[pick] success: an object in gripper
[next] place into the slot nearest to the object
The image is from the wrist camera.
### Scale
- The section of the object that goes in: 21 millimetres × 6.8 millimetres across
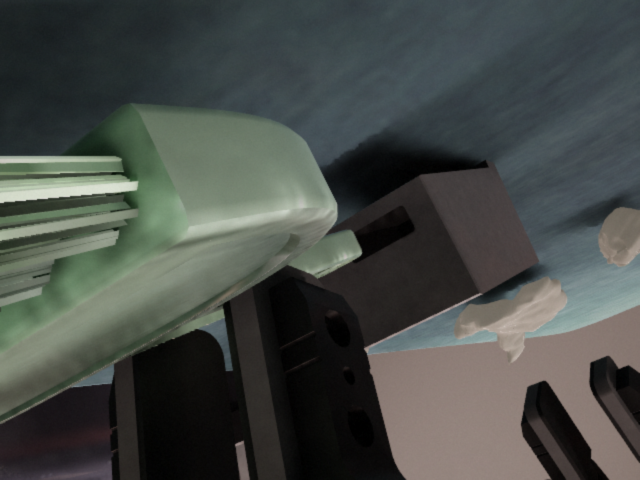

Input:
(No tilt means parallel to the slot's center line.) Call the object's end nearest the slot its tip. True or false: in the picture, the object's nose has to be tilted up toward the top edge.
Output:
False
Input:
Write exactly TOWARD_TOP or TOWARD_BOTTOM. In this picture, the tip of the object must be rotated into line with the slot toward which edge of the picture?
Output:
TOWARD_BOTTOM
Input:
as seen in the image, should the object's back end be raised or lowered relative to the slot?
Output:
it should be raised.
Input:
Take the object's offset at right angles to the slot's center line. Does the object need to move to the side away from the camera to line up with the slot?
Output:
Yes
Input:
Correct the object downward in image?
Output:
No
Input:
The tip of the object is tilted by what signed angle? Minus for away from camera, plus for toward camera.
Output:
-3°
